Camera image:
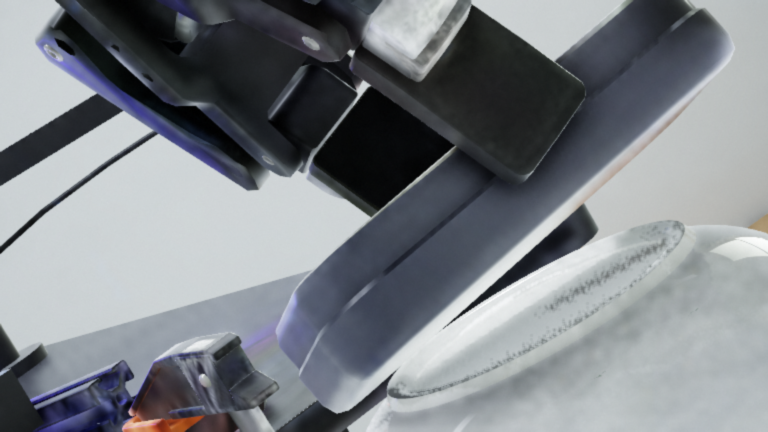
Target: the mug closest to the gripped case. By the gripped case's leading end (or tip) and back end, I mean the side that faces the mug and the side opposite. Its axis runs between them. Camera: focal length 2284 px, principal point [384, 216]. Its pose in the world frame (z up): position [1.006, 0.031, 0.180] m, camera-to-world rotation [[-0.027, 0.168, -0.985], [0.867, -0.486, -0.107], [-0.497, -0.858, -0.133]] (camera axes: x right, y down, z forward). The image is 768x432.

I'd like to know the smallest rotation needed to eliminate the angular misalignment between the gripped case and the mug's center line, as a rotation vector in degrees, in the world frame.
[-14, 11, 0]

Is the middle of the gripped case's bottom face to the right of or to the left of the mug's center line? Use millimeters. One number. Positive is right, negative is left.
7.0

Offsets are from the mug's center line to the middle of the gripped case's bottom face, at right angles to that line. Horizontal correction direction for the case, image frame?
left

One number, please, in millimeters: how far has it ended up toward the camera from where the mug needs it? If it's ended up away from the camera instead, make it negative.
+7.8 mm

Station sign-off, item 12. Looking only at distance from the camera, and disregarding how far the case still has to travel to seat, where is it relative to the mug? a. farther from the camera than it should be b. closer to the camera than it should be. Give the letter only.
b

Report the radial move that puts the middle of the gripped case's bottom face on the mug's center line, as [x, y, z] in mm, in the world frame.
[-7.4, -7.4, 0.0]

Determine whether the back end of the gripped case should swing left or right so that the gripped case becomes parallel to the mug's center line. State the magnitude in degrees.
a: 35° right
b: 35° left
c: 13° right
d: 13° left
c

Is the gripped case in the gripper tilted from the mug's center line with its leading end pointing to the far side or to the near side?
Near side

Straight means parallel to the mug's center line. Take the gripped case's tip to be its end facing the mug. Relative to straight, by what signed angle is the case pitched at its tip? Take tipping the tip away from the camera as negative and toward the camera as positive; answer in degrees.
+12°

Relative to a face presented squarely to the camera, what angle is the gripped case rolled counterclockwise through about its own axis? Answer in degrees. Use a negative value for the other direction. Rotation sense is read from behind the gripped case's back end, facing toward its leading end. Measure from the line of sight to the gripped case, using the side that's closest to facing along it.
19

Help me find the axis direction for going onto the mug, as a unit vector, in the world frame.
[0.00, 0.00, -1.00]

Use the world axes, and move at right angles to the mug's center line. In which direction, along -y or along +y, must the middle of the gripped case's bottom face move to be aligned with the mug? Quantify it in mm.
-y, 7.4 mm

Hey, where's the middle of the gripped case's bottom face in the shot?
[536, 238]

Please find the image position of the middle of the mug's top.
[534, 307]

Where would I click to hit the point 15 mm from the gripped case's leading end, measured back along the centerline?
[483, 180]

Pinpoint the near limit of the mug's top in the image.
[551, 340]

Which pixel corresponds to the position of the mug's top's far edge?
[519, 278]

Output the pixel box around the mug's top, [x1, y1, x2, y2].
[385, 219, 687, 400]

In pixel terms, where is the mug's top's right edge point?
[685, 221]

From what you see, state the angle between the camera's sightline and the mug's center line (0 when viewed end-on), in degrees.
78°

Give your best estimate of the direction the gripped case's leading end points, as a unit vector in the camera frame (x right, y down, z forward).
[0.67, 0.74, -0.09]

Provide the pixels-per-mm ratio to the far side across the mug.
1.0

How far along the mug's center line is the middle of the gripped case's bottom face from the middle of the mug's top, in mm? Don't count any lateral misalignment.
13.1 mm

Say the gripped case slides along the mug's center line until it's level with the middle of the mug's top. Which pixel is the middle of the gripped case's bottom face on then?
[569, 296]

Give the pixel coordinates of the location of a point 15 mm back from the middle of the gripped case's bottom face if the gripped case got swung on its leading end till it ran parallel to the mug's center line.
[497, 170]
